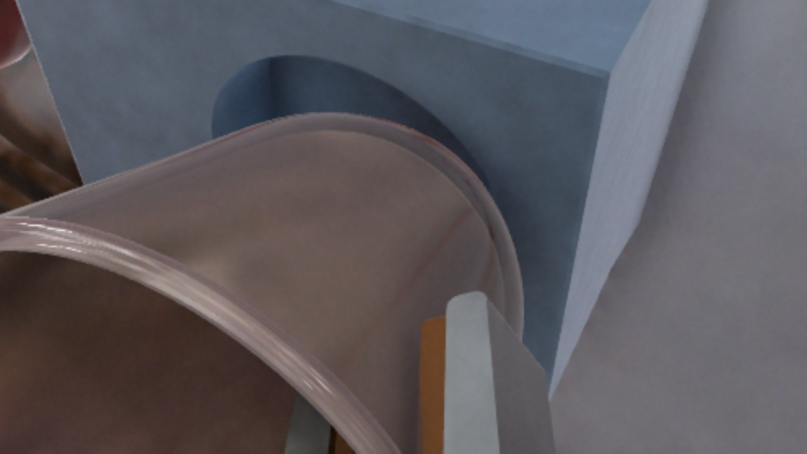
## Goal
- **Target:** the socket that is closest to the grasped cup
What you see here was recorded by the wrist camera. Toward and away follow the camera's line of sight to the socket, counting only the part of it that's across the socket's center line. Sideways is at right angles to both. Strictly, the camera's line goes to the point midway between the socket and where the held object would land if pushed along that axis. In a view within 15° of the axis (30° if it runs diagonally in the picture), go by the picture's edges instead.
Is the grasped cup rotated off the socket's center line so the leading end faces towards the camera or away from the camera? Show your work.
If it were straight, the grasped cup would be seen about 54° from end-on
It's seen about 40° from end-on
Its rear end leans 54 - 40 = 14° towards the camera, so its leading end points away from the camera
Answer: Away
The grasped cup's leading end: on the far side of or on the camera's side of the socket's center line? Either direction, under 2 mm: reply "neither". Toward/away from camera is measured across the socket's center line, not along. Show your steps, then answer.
Leading end at [390, 233], socket at [351, 197]
Gap along the axis ≈ 7.2 mm
Pushed straight in, it lands at [411, 204]
Its miss has a component of 29.6 px towards the camera
Scale that way ≈ 3.72 px/mm
Offset = 29.6 / 3.72 = 8.0 mm
Answer: Camera's side
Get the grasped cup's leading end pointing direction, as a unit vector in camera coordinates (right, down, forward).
[0.41, -0.48, 0.77]
